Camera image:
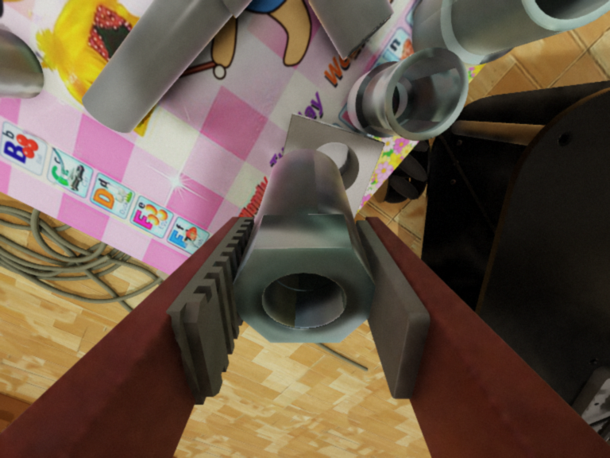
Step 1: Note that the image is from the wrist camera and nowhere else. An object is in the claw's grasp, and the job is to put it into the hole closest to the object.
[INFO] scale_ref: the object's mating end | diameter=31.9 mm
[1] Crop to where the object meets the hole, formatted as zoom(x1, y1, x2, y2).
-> zoom(200, 0, 490, 290)
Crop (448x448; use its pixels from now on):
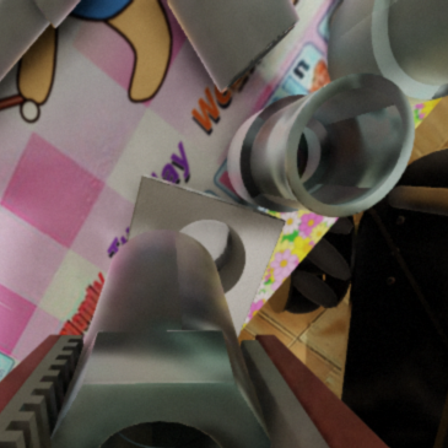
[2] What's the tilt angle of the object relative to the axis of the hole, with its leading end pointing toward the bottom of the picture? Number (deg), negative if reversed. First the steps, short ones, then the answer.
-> Leading end at (162, 285)
50 mm back along its center line: (161, 402)
If it were straight, that would be at (160, 367)
The difference has a component of 36.6 px toward the bottom of the picture
At about 4.98 px/mm, that's 36.6 / 4.98 = 7.3 mm
Its back end leans asin(7.3 / 50) = 8° that way, so its leading end points toward the top of the picture
Answer: -8
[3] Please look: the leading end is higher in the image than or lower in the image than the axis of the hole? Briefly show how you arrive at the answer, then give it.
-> Leading end at (162, 285), hole at (205, 261)
Gap along the axis ≈ 59.3 mm
Pushed straight in, it lands at (163, 247)
Its miss has a component of 13.6 px toward the top of the picture
Scale that way ≈ 2.33 px/mm
Offset = 13.6 / 2.33 = 5.8 mm
Answer: higher
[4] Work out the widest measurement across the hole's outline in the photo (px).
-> 82
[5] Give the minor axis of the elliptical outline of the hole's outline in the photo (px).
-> 77
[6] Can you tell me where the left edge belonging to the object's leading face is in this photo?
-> (107, 285)
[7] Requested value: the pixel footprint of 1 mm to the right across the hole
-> 2.3
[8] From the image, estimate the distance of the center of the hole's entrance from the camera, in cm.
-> 16.9 cm
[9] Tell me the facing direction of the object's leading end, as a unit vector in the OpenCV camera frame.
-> [0.01, -0.57, 0.82]
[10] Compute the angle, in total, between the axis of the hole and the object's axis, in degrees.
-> 8
